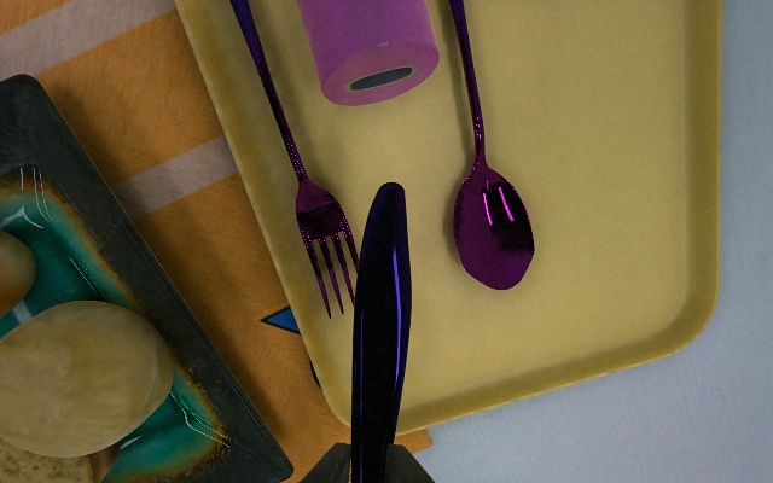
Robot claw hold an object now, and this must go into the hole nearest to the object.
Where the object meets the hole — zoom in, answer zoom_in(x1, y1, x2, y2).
zoom_in(270, 10, 700, 440)
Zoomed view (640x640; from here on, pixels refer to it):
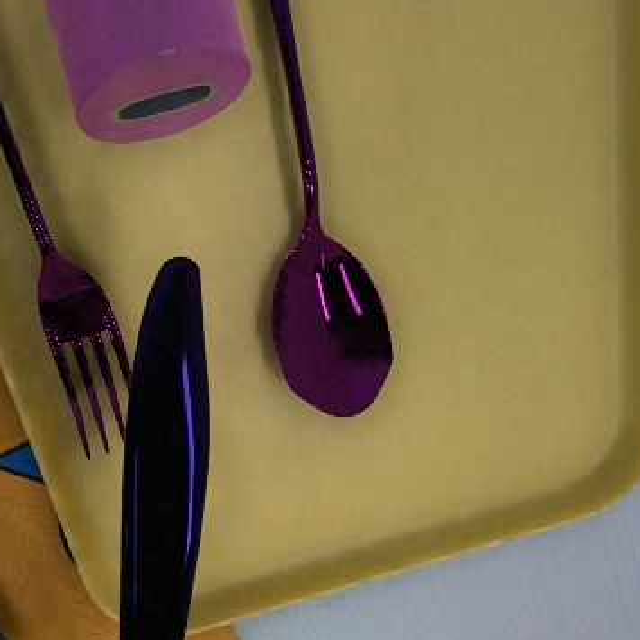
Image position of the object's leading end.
[181, 256]
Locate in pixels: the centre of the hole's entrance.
[164, 103]
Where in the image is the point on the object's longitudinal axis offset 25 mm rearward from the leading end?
[172, 376]
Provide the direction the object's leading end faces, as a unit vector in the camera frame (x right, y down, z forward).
[0.08, -1.00, -0.06]
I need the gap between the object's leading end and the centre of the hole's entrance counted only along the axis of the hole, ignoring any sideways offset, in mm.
31 mm
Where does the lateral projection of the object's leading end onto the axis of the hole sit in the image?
[204, 250]
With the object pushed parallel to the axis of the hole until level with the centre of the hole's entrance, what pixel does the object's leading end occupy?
[140, 106]
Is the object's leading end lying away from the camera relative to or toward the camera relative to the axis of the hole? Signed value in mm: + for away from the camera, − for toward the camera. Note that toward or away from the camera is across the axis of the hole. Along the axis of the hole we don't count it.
-2
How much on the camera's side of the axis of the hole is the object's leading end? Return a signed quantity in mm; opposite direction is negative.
2
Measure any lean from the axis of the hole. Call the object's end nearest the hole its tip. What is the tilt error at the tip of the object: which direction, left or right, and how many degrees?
Right, 19.8°
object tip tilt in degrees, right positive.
19.8
